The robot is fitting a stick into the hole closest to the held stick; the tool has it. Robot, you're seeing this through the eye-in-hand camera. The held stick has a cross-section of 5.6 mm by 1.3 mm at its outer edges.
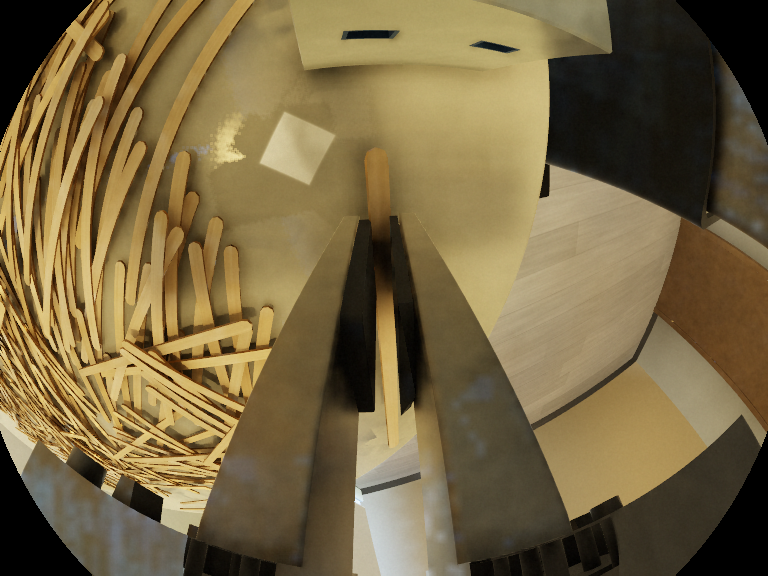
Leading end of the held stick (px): [375, 147]
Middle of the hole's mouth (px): [369, 34]
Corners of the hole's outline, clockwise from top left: [348, 31], [394, 31], [388, 38], [346, 38]
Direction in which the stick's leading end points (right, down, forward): [-0.05, -0.85, -0.53]
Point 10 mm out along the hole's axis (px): [372, 75]
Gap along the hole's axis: 27 mm
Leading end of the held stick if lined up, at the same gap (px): [377, 148]
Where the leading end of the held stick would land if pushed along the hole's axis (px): [368, 39]
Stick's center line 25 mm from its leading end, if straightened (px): [382, 243]
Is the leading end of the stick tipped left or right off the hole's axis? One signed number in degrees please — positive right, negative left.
1
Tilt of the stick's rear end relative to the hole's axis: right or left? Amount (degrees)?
1 degree left
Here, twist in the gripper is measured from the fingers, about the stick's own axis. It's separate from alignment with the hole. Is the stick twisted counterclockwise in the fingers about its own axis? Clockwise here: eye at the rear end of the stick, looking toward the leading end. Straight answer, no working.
No
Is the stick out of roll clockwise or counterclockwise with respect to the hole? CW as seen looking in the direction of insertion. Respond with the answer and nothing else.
Clockwise
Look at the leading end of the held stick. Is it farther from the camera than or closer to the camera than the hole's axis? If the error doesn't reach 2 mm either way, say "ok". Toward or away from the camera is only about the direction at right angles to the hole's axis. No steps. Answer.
Farther
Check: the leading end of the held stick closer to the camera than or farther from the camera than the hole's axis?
Farther
